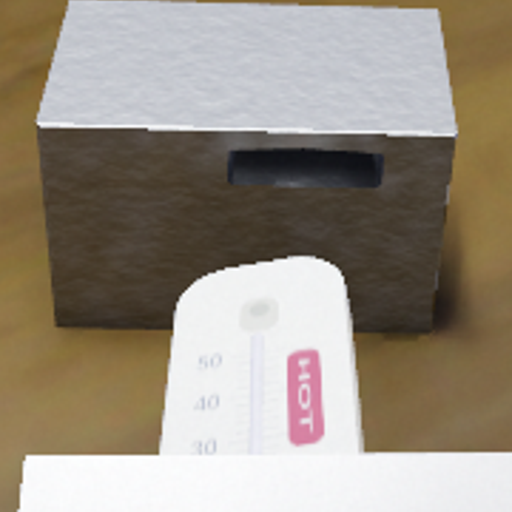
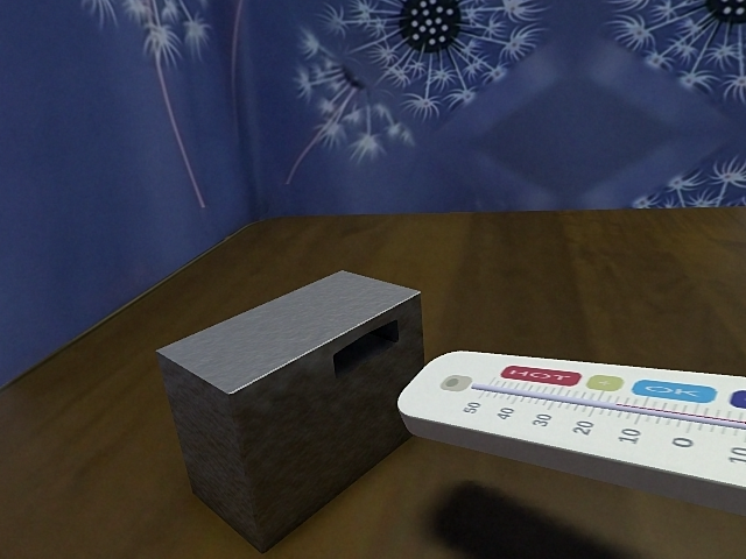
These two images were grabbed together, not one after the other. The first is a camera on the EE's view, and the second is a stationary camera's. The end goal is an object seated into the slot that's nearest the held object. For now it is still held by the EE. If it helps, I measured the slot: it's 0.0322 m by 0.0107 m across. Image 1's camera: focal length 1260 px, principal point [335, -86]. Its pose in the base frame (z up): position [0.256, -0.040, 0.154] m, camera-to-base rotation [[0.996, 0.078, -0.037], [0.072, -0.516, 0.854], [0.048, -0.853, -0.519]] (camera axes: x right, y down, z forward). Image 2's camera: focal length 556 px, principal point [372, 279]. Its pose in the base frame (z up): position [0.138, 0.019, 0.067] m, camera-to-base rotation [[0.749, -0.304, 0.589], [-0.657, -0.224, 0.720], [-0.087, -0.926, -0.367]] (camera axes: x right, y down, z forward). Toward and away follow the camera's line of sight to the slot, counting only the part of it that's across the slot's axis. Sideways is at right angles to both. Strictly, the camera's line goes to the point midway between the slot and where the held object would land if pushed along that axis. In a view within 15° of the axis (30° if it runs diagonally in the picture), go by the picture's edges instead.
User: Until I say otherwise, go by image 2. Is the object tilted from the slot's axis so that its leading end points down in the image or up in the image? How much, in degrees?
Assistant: Down, 10 degrees
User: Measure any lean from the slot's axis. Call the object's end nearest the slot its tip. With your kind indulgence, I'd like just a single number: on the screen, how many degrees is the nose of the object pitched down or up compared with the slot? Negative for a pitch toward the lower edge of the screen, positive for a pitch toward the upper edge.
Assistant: -10°
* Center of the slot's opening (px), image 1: [305, 167]
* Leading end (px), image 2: [418, 388]
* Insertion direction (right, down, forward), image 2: [-0.72, -0.19, 0.66]
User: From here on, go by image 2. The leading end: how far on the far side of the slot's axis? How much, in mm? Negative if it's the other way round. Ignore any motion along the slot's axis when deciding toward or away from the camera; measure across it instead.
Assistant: -4.9
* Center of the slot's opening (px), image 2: [367, 347]
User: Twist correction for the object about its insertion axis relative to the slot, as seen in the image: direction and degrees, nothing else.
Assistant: clockwise 12°
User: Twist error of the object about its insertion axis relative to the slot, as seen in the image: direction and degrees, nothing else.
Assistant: counterclockwise 12°
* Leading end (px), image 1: [263, 280]
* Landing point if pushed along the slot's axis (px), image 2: [352, 360]
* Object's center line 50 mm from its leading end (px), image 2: [574, 413]
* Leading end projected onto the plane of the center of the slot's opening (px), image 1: [267, 173]
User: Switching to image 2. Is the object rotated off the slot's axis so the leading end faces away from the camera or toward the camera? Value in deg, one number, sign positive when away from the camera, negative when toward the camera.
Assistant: 7
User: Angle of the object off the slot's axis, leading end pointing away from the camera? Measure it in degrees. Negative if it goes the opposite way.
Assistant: 7
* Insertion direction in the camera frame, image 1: [-0.02, -0.52, 0.85]
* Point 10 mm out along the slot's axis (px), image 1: [305, 202]
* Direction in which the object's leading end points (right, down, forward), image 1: [-0.05, -0.32, 0.94]
